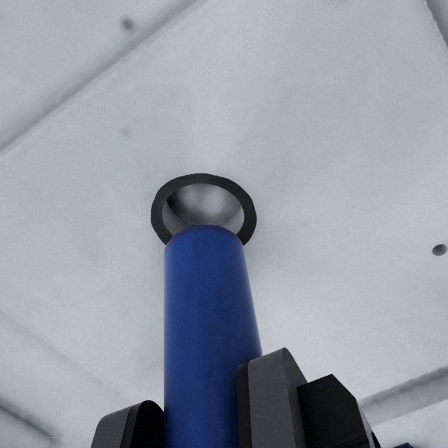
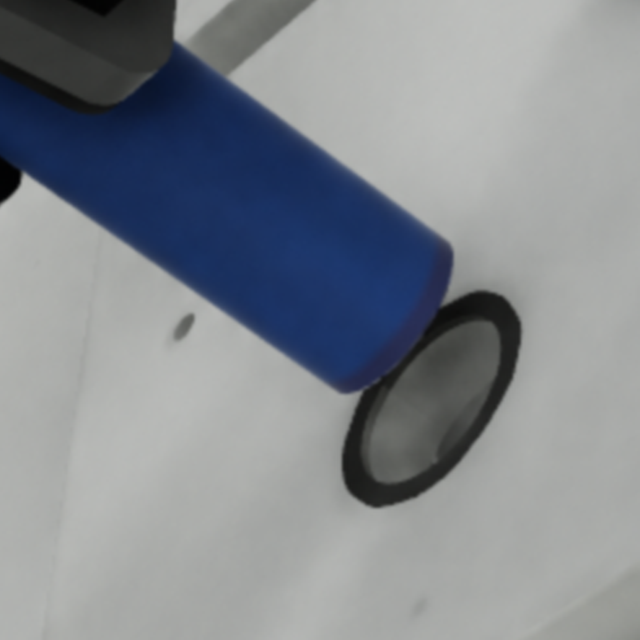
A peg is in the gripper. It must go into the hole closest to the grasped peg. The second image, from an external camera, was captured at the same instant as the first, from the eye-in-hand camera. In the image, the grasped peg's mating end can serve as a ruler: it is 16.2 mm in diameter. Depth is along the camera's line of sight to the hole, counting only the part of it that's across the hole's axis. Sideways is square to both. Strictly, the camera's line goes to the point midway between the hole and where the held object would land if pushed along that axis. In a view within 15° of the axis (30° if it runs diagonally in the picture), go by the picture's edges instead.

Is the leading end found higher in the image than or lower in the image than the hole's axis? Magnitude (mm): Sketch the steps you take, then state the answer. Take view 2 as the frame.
Leading end at (395, 318), hole at (429, 398)
Gap along the axis ≈ 6.4 mm
Pushed straight in, it lands at (447, 357)
Its miss has a component of 43.8 px up in the image
Scale that way ≈ 11.49 px/mm
Offset = 43.8 / 11.49 = 3.8 mm
Answer: 3.8 mm higher

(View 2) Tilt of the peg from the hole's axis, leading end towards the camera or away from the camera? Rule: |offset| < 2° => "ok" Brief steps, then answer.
Leading end at (395, 318)
30 mm back along its center line: (122, 120)
If it were straight, that would be at (134, 126)
The difference has a component of 15.5 px away from the camera
At about 4.33 px/mm, that's 15.5 / 4.33 = 3.6 mm
Its tail end leans asin(3.6 / 30) = 7° that way, so its leading end points towards the camera
Answer: towards

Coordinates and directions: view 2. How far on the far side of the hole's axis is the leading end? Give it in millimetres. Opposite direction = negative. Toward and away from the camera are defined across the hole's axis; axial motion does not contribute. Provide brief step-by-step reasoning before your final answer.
View 2: leading end at (395, 318), hole at (429, 398)
View 1: leading end at (203, 253), hole at (203, 218)
Let g be the gap along the axis, d the offset away from view 2's camera, and s the offset downward in view 2
s ≈ -3.8 mm
In view 2 it looks 6.5 mm out along the axis: 0.87 g + 0.49 d = 6.5
In view 1 it looks 0.8 mm across the axis (right is positive): 0.97 d + 0.25 s = 0.8
Solving: g = 6.5 mm, d = 1.8 mm
Answer: +1.8

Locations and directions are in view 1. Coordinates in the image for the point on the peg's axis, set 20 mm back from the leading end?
(211, 332)

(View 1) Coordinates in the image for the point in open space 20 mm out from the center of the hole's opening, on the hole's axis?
(197, 286)

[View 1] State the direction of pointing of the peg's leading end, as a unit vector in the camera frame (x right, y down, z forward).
[-0.13, -0.62, 0.78]

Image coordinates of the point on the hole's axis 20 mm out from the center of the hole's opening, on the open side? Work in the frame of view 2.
(261, 276)

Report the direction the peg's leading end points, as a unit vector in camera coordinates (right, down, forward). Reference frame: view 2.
[0.78, 0.52, 0.34]

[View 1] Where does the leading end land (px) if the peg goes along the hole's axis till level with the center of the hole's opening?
(205, 233)

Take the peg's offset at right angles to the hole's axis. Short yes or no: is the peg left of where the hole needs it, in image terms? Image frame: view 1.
No

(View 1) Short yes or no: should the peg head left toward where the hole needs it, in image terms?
Yes

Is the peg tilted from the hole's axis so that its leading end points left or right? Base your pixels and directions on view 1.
left

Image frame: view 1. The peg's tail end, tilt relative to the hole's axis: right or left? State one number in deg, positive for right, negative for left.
+7
